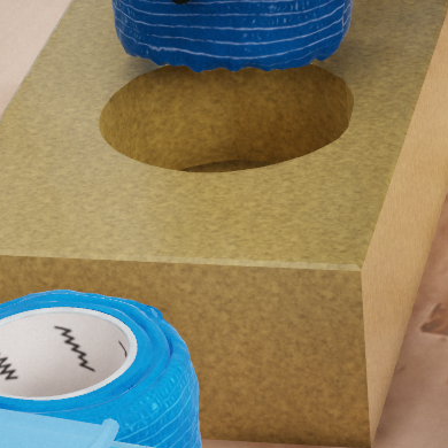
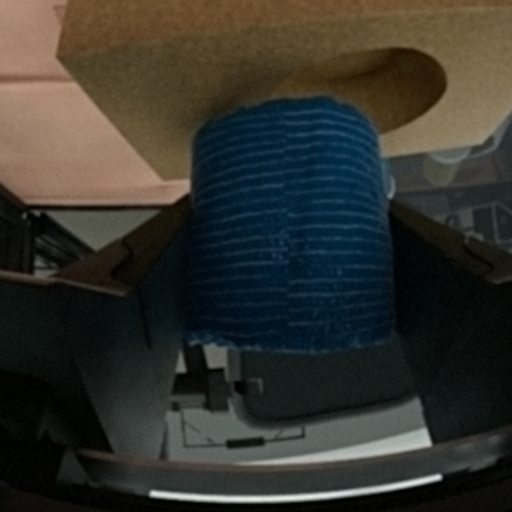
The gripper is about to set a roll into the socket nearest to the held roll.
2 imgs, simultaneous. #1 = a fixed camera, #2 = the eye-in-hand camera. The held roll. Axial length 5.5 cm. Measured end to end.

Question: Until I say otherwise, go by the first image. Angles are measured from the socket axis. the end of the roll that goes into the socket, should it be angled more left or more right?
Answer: right

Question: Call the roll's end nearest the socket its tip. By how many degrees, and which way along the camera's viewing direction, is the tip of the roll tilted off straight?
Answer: 4° toward the camera

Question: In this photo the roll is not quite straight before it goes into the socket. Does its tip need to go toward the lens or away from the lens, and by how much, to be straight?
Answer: Away from the lens, 4°

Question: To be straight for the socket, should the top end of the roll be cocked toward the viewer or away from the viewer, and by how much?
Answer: Toward the viewer, 4°

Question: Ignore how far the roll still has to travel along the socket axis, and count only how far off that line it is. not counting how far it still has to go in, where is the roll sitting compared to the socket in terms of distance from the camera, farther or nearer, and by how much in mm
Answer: farther, 21 mm

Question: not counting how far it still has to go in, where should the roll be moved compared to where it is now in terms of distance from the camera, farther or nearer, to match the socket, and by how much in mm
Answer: nearer, 21 mm

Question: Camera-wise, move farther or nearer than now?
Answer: Nearer

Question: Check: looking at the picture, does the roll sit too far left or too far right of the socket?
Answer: Too far right
